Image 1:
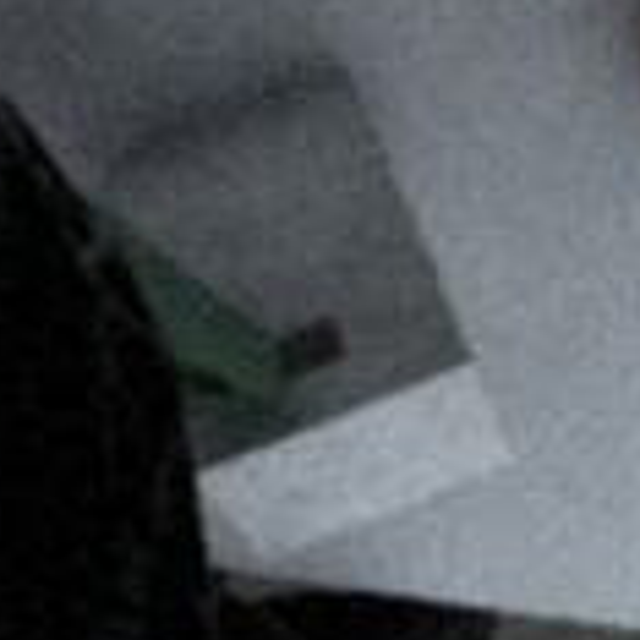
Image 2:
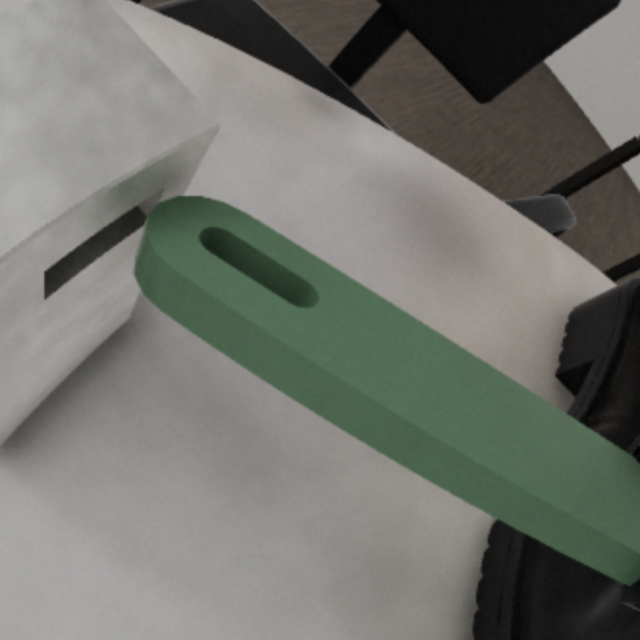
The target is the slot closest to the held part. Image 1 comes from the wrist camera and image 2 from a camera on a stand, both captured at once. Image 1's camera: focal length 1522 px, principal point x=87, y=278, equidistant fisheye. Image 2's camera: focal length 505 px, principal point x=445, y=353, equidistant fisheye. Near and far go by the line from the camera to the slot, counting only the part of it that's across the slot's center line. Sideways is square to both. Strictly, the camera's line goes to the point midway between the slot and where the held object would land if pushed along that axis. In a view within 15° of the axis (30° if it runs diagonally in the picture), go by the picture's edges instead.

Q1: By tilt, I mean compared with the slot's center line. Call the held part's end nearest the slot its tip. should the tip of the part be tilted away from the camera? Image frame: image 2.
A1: no
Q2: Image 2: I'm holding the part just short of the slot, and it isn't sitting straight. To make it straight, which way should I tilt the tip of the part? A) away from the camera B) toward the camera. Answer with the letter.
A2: B
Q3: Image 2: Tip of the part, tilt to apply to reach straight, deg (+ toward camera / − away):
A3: 5.6°
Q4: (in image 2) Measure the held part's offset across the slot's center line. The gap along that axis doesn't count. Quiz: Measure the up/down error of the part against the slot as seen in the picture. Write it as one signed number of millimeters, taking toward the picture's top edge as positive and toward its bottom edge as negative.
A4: +7 mm
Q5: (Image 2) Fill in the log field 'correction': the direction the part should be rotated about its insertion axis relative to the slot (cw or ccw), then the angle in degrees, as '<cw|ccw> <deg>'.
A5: ccw 17.0
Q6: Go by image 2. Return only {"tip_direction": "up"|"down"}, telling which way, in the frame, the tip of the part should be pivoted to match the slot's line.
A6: {"tip_direction": "up"}
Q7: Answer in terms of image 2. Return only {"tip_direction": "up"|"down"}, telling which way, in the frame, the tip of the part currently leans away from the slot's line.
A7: {"tip_direction": "down"}
